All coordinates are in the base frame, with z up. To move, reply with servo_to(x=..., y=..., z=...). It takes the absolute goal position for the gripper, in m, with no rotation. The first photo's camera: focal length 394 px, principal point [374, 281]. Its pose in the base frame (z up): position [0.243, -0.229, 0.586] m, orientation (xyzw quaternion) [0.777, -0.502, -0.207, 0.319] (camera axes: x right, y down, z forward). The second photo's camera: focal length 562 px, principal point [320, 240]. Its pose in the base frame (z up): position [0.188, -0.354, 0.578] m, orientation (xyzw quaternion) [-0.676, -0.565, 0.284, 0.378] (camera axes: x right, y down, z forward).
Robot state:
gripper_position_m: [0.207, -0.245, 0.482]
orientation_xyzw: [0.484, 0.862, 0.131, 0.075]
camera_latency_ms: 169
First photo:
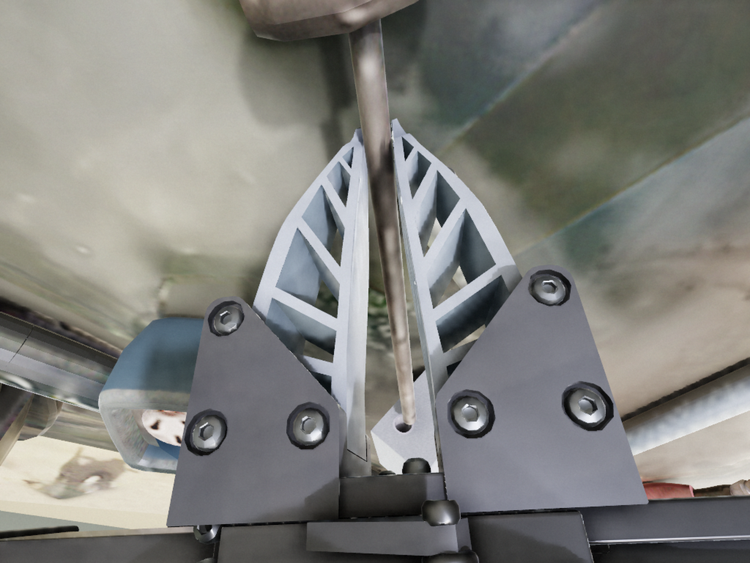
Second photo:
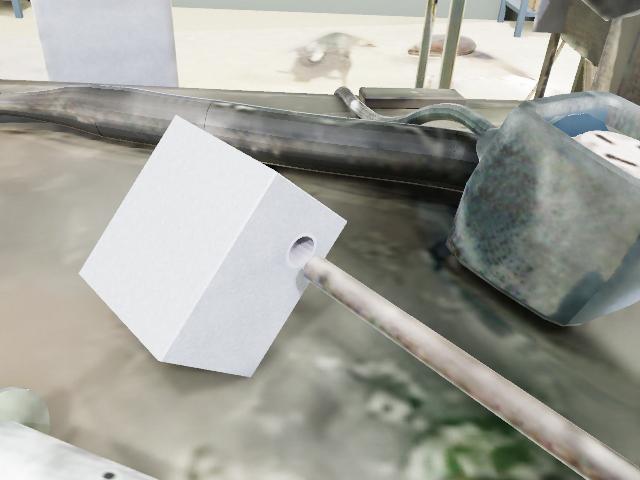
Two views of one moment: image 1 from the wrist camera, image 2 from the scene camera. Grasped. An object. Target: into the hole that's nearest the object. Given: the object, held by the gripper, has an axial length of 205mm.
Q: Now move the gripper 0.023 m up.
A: servo_to(x=0.207, y=-0.245, z=0.505)
